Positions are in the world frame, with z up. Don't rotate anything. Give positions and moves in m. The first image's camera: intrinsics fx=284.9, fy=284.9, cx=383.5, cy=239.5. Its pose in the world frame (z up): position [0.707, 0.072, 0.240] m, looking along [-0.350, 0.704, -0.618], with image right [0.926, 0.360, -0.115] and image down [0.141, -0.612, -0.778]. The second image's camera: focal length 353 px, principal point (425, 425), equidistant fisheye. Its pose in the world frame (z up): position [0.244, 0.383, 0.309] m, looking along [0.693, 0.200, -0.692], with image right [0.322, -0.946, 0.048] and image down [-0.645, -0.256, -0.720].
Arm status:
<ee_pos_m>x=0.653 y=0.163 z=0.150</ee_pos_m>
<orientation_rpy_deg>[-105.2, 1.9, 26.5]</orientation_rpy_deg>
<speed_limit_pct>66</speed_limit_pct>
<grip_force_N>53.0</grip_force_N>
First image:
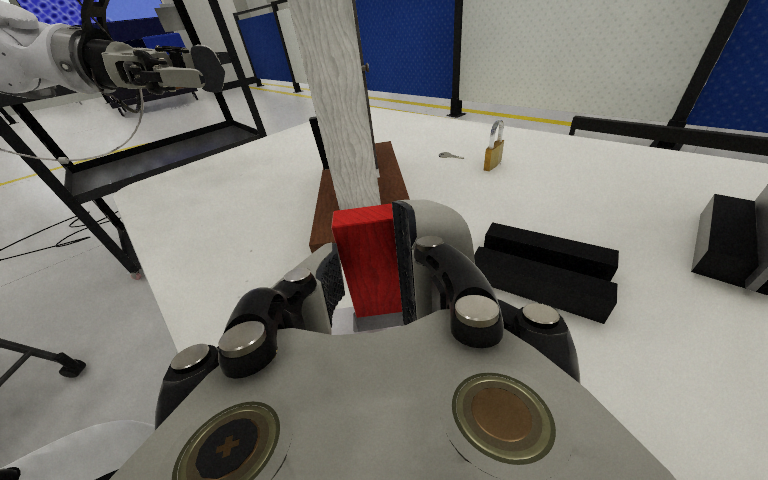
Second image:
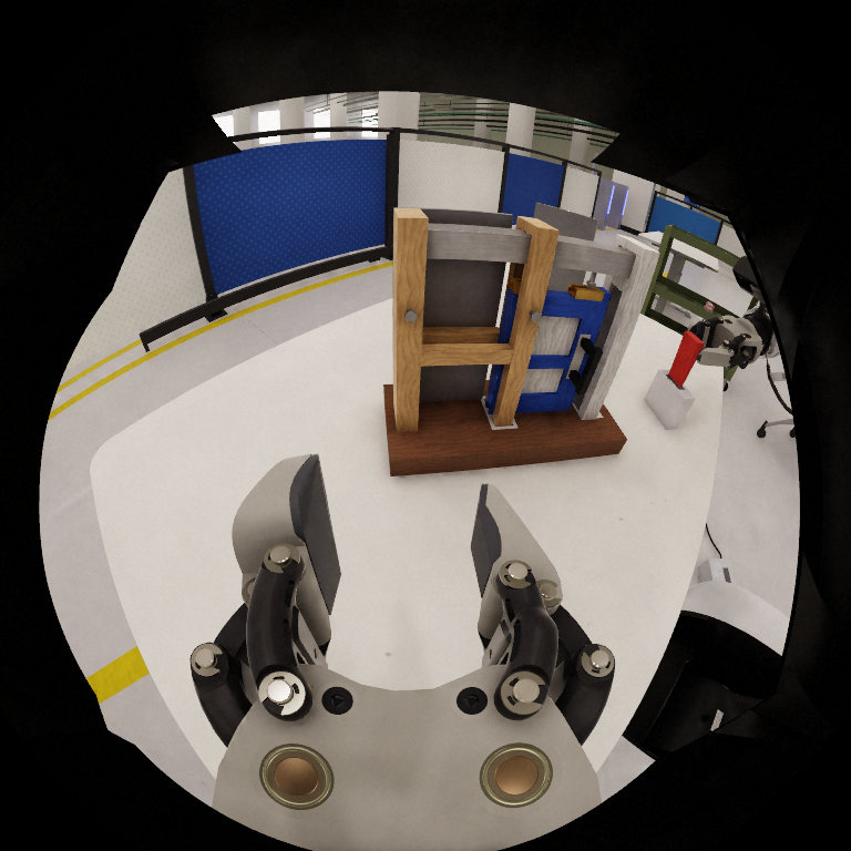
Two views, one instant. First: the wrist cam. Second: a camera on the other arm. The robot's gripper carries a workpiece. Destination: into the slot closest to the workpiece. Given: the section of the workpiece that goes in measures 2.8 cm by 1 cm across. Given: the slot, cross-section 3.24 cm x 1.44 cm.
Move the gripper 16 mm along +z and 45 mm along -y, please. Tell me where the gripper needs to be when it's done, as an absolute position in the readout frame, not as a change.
x=0.653 y=0.118 z=0.166
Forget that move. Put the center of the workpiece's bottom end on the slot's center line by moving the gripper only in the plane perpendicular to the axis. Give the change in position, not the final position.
x=0.001 y=-0.003 z=0.000
